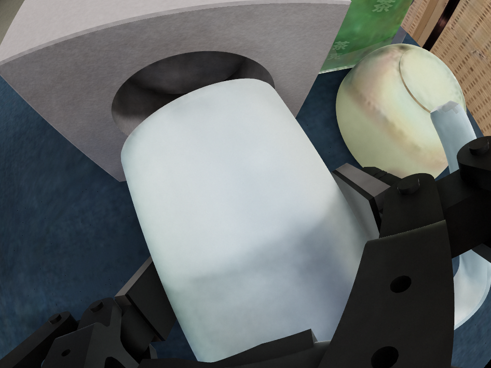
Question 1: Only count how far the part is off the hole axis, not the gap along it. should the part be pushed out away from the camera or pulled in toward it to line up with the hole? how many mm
pushed out away from the camera, 5 mm
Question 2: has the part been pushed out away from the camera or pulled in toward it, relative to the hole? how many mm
pulled in toward the camera, 5 mm
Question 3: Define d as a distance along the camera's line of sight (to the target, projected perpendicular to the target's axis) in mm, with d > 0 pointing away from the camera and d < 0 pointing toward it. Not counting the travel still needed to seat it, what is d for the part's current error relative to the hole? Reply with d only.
-5
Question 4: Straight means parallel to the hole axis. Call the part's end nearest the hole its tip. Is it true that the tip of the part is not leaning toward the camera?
No
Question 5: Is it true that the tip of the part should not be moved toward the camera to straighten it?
Yes
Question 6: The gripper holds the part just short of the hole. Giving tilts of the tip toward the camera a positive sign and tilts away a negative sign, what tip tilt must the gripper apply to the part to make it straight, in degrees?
-9°
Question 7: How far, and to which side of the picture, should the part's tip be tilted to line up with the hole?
14° to the right
